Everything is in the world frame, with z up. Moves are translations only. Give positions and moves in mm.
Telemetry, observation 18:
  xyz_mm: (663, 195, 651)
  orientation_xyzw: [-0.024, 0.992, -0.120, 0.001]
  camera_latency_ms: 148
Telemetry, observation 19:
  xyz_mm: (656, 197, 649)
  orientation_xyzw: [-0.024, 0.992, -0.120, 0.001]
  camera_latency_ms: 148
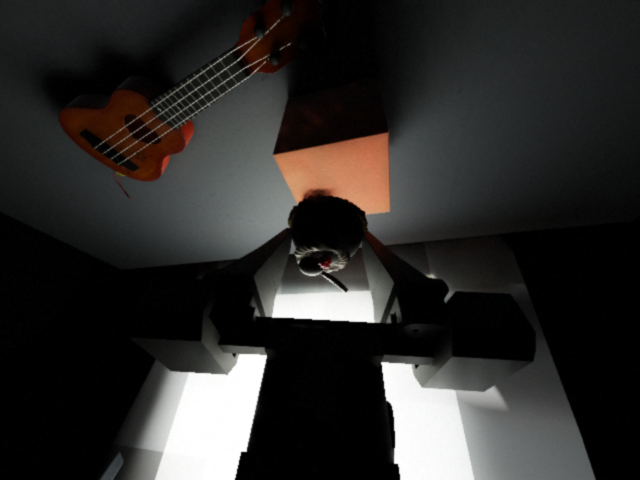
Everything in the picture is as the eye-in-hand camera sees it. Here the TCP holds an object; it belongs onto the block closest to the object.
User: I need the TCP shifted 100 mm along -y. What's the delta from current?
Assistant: (0, -100, 0)
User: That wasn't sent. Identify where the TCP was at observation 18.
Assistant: (663, 195, 651)
